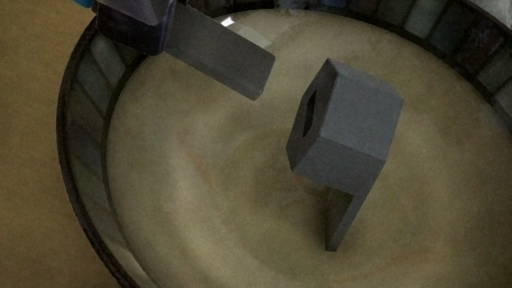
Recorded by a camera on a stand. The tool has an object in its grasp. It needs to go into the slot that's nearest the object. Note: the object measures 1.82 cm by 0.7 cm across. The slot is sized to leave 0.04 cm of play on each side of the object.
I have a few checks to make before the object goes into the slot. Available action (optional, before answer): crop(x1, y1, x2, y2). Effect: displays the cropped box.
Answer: crop(120, 0, 370, 250)
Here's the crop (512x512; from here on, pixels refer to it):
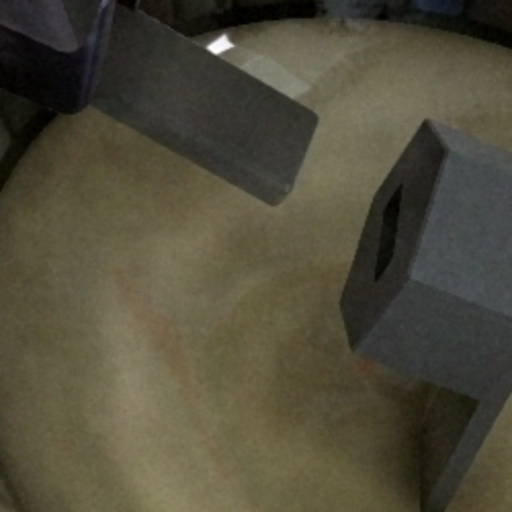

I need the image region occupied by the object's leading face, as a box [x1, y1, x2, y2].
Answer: [275, 112, 324, 213]

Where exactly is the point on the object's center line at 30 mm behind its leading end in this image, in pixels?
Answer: (139,71)

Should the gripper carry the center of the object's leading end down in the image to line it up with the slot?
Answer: Yes

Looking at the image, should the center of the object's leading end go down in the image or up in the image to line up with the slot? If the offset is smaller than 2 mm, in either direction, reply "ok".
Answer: Down

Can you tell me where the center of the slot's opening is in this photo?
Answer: (388,232)

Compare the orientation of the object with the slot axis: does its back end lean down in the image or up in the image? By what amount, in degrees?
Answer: Up, 8°

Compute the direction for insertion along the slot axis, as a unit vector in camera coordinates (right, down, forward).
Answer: [0.92, 0.35, 0.18]

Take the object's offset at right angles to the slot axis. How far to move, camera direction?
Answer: 5.2 mm away from the camera.

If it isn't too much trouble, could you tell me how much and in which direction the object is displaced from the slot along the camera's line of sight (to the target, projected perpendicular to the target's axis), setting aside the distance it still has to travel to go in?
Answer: 5.2 mm toward the camera

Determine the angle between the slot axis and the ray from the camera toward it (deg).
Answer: 76°

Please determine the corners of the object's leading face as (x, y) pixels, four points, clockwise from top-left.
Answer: (324,112), (294,192), (275,213), (305,135)

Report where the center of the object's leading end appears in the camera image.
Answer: (300,162)

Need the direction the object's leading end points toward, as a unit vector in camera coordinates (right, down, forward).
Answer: [0.86, 0.47, 0.20]

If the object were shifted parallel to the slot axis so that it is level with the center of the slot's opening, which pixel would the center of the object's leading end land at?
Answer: (407,205)

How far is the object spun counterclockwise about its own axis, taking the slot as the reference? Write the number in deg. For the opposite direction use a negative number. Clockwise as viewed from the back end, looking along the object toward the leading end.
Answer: -7

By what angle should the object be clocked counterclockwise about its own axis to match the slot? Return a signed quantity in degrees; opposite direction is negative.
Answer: 7
